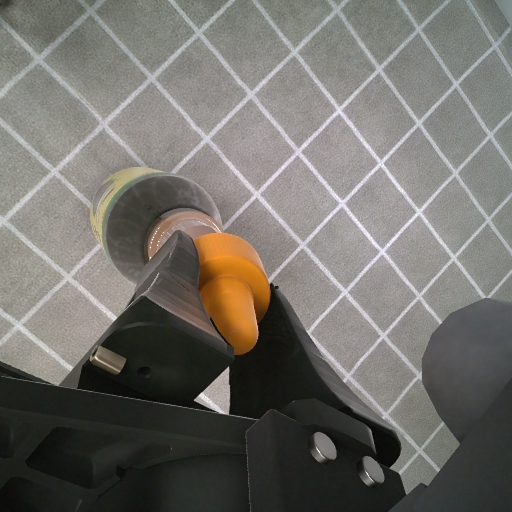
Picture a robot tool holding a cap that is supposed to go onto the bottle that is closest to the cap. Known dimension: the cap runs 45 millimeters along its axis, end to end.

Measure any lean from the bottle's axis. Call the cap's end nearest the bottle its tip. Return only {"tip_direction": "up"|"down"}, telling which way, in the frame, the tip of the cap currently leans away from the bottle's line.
{"tip_direction": "up"}
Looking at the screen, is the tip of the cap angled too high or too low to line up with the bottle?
Too high
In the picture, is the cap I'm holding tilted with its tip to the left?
No
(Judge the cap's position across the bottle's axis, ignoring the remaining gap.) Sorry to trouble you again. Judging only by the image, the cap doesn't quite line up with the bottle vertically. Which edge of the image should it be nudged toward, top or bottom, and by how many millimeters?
Top, 2.4 mm
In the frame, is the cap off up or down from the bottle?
down
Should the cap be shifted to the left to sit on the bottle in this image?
Yes
